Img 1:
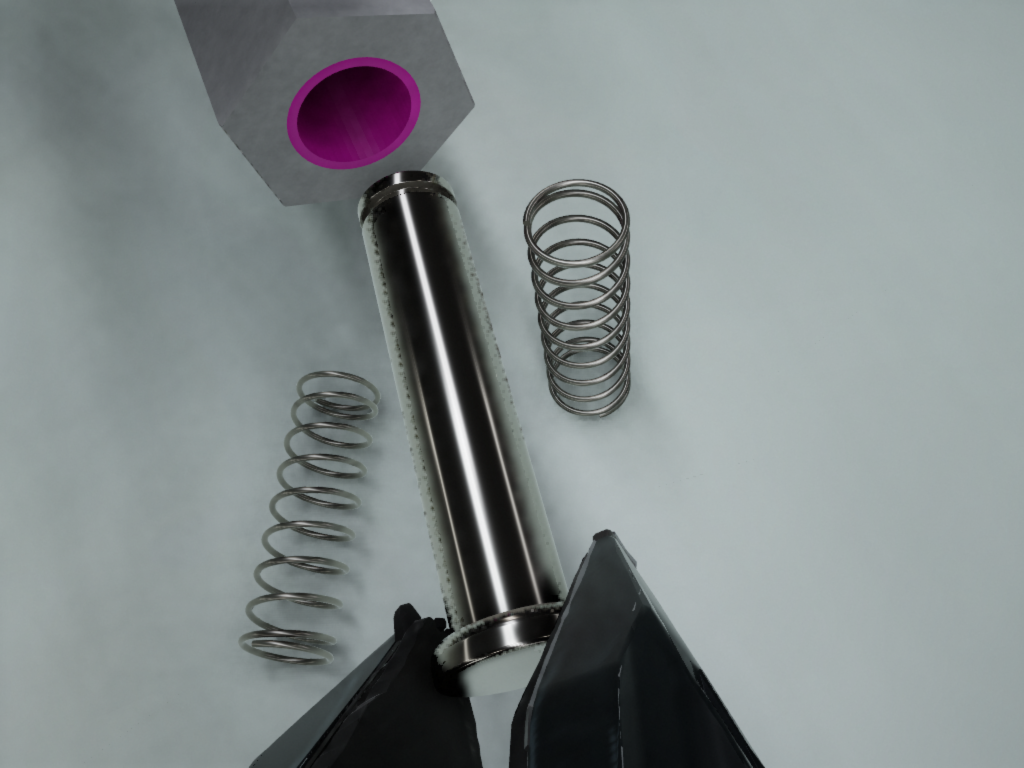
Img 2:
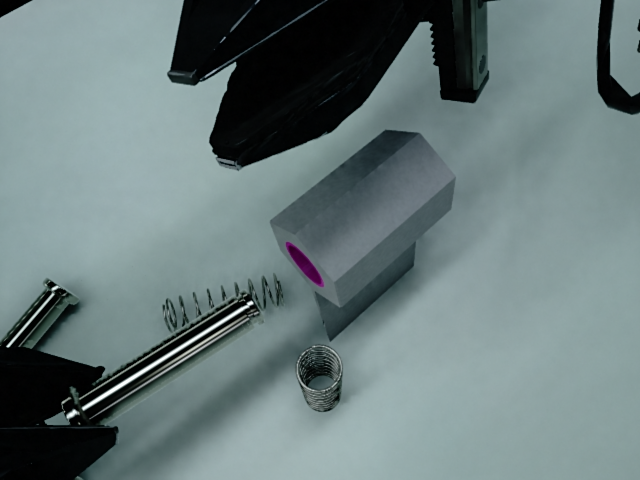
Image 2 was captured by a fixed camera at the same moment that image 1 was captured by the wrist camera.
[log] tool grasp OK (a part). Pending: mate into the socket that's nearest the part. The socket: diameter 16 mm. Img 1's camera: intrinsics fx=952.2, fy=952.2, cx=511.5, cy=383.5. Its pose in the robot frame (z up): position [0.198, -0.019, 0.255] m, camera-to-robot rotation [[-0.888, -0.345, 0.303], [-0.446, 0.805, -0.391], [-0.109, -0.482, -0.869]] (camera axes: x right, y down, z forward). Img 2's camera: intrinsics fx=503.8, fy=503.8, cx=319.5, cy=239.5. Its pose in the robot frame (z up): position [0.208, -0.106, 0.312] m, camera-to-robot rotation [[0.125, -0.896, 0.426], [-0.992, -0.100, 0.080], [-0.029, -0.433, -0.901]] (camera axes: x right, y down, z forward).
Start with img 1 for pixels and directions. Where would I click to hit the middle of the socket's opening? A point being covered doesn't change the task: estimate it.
(355, 116)
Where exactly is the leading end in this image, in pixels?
(405, 201)
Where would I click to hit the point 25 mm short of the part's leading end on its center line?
(449, 372)
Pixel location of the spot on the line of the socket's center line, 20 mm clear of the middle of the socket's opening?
(403, 219)
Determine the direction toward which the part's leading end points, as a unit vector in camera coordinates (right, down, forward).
[-0.24, -0.84, 0.48]
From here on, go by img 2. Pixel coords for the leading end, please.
(255, 304)
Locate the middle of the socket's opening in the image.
(304, 264)
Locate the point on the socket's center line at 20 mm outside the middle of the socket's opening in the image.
(256, 305)
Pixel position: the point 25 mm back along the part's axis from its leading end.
(182, 350)
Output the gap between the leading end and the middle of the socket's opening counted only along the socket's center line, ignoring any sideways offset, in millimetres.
20.4
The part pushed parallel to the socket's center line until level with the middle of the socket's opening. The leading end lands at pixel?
(305, 262)
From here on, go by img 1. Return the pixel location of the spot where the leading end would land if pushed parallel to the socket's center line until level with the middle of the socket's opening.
(355, 95)
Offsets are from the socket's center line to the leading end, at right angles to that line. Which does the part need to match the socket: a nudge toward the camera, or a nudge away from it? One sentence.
It needs a nudge away from the camera.
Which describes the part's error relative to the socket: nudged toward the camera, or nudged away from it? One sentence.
It's nudged toward the camera.
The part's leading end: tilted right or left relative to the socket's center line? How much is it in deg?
8.7° right
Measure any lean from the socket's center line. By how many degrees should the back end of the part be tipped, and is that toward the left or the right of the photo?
8.7°, toward the right.
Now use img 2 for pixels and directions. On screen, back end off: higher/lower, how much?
Higher, 7.7°
